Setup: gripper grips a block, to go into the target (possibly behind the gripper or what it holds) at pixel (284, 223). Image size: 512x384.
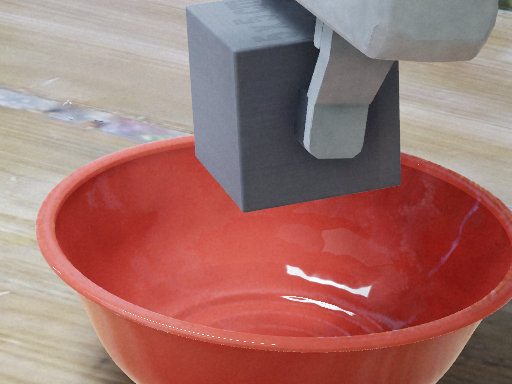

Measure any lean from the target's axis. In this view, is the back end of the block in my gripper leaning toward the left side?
Yes
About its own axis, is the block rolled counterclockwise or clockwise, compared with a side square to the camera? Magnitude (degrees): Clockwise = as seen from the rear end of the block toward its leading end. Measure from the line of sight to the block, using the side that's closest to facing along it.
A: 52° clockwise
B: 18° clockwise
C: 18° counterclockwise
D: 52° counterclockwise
C
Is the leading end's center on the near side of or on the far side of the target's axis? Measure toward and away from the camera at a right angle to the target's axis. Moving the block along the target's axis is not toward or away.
far side
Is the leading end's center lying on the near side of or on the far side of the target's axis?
far side
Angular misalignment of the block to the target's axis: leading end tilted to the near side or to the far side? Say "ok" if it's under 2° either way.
ok
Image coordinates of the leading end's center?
(295, 171)
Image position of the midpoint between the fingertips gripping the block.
(289, 119)
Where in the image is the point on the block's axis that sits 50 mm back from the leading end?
(289, 25)
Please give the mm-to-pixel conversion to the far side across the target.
1.3
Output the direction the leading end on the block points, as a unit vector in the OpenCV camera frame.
[0.05, 0.92, 0.38]
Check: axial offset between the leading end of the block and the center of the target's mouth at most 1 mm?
no
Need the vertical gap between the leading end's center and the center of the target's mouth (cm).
1.8 cm
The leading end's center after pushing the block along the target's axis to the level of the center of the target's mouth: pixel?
(292, 221)
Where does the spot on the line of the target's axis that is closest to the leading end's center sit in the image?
(287, 172)
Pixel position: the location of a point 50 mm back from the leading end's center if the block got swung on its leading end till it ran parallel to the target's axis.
(305, 26)
